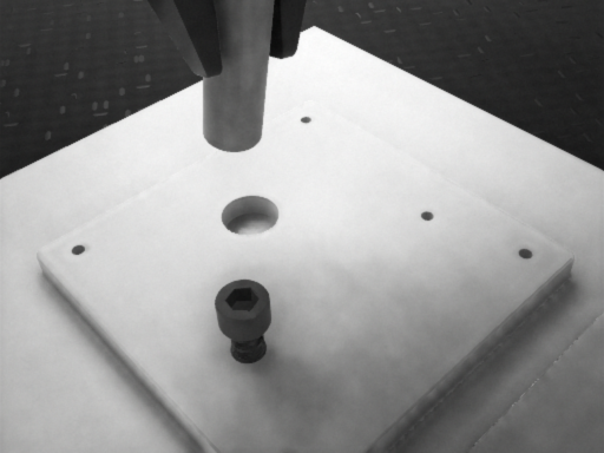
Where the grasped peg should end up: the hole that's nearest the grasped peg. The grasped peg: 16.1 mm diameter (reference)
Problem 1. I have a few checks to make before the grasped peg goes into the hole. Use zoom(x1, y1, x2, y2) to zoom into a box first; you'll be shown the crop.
zoom(70, 0, 400, 330)
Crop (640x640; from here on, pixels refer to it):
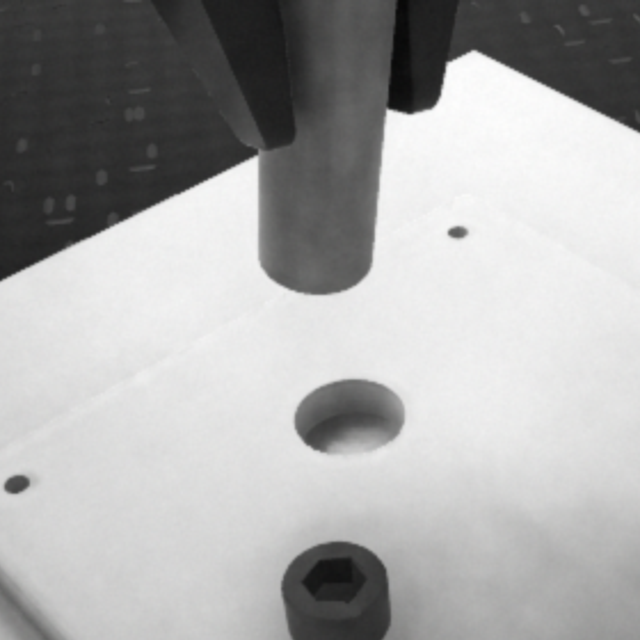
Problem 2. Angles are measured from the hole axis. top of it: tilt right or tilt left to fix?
left
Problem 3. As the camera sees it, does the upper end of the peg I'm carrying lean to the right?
Yes
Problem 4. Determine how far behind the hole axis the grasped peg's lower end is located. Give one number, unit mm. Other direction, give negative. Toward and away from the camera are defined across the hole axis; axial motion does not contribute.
1.2
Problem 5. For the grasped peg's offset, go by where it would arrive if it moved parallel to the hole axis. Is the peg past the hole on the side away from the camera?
Yes
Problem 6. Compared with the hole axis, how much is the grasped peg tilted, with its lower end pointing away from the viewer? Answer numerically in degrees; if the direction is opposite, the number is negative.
6.7
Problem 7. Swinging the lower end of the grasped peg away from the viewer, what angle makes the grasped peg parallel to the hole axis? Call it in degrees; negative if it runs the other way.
-6.7
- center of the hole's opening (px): (349, 415)
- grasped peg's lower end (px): (315, 257)
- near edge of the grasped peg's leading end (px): (319, 297)
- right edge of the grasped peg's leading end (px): (372, 256)
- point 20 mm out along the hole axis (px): (339, 315)
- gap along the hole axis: 30.0 mm
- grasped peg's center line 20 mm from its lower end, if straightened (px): (300, 133)
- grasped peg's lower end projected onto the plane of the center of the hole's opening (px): (334, 412)
